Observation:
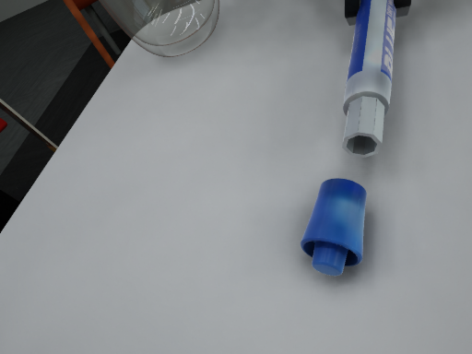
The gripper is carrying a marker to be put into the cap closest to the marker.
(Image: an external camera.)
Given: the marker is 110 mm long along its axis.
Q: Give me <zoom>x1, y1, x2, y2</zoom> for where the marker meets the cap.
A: <zoom>270, 40, 470, 240</zoom>
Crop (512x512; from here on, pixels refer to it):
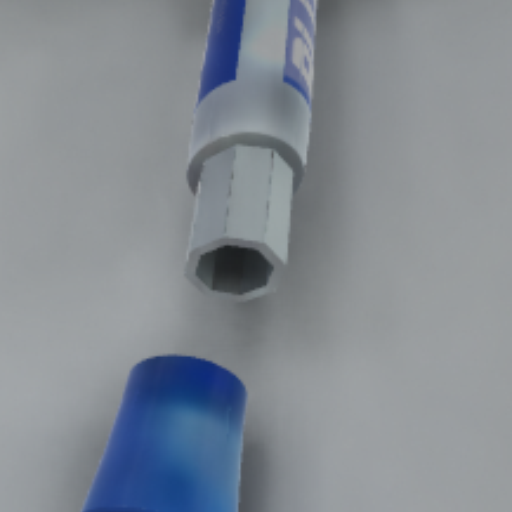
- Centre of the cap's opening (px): (185, 389)
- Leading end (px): (233, 270)
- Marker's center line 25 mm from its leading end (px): (247, 148)
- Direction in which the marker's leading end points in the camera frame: [-0.30, 0.79, -0.53]
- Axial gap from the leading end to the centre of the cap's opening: 13.4 mm
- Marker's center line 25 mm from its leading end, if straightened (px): (257, 146)
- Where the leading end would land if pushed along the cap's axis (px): (218, 350)
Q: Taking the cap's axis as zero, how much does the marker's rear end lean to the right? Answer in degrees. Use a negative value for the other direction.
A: -3
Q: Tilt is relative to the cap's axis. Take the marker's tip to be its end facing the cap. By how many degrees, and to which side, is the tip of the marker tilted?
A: 3° to the right
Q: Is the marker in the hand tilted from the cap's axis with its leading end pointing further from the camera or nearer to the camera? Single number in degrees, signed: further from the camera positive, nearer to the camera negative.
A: -1
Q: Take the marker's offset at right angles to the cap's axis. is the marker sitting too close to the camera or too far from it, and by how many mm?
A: too close to the camera, 10.2 mm
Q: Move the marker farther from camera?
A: Yes
